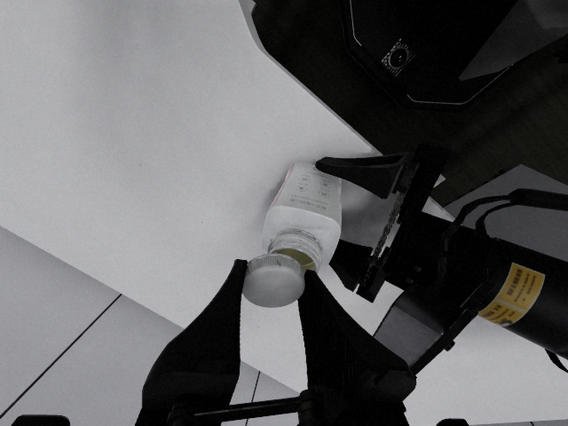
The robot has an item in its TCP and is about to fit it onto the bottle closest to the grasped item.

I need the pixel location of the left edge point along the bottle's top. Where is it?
(266, 259)
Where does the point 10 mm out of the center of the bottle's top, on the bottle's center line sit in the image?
(289, 278)
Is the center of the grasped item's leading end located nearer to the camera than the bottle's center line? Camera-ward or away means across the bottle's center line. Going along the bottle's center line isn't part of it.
no
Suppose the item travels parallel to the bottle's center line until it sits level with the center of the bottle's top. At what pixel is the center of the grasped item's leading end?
(276, 265)
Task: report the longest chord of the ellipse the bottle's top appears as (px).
53 px
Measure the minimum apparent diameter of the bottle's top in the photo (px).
36 px
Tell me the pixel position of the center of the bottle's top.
(292, 267)
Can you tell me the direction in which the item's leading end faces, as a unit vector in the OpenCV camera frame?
[-0.06, -0.55, 0.83]
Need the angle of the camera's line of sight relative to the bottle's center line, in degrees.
48 deg
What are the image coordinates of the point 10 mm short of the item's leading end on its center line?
(273, 288)
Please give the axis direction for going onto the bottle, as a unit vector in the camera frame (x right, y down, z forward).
[0.21, -0.53, 0.82]
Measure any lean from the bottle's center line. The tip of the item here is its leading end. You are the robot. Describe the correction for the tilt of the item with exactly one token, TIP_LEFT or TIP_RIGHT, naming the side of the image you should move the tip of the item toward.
TIP_RIGHT
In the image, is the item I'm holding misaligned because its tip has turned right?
No
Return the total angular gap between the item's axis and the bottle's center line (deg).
16 deg
